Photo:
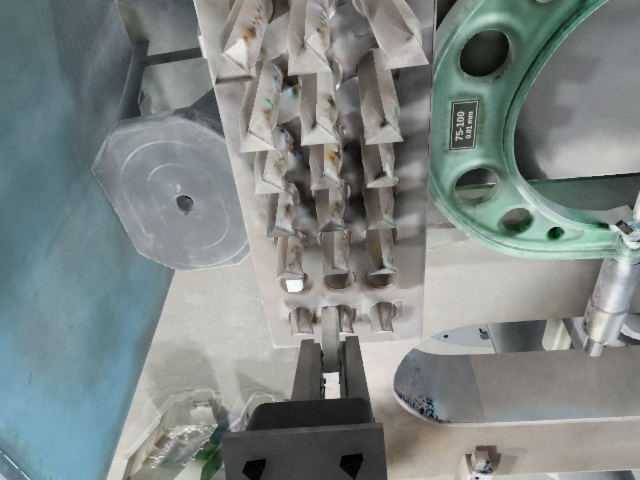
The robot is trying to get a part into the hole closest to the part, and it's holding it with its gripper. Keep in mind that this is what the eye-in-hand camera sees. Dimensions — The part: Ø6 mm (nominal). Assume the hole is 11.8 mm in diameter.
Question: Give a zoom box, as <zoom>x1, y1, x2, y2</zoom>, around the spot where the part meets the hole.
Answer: <zoom>230, 240, 390, 400</zoom>
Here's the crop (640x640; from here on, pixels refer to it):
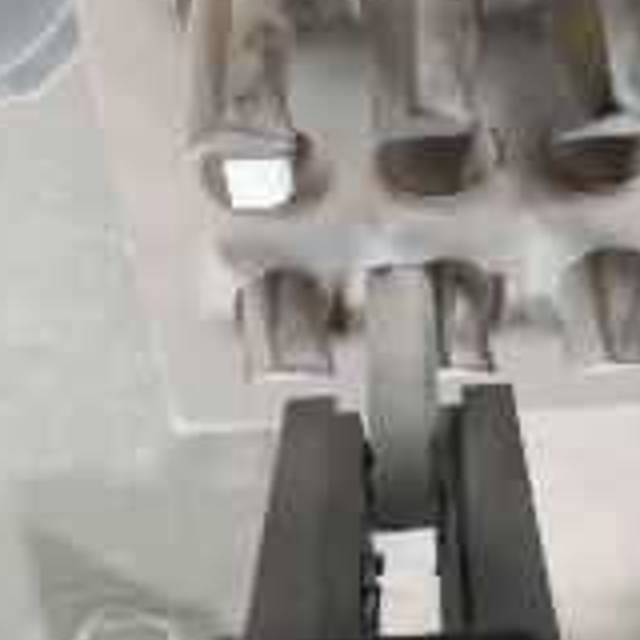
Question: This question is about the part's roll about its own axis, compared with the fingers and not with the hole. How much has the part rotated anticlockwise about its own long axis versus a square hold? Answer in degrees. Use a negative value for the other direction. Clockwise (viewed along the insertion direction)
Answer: 0
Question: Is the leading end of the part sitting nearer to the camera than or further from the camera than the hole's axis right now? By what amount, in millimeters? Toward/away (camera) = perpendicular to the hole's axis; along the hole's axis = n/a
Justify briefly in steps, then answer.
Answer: Leading end at (399, 282), hole at (436, 158)
Gap along the axis ≈ 14.4 mm
Pushed straight in, it lands at (398, 174)
Its miss has a component of 15.2 px further from the camera
Scale that way ≈ 7.46 px/mm
Offset = 15.2 / 7.46 = 2.0 mm
=> 2.0 mm further
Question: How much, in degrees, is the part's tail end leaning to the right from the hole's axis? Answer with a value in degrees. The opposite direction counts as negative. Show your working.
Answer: Leading end at (399, 282)
20 mm back along its center line: (407, 476)
If it were straight, that would be at (400, 453)
The difference has a component of 6.2 px to the right
At about 11.64 px/mm, that's 6.2 / 11.64 = 0.5 mm
Its tail end leans asin(0.5 / 20) = 1° that way, so its leading end points to the left
=> 1
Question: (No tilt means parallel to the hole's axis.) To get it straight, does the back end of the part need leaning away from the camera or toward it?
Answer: Toward the camera
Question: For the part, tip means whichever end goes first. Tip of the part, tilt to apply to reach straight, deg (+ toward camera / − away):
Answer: -10°
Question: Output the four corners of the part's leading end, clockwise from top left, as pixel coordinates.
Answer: (363, 266), (428, 261), (434, 297), (370, 302)
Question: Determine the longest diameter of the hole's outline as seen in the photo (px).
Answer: 122
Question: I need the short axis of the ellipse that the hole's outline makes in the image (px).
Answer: 89
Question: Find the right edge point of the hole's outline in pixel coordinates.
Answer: (498, 158)
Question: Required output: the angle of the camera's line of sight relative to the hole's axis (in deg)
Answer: 43
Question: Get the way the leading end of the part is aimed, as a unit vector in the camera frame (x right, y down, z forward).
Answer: [-0.02, -0.75, 0.66]
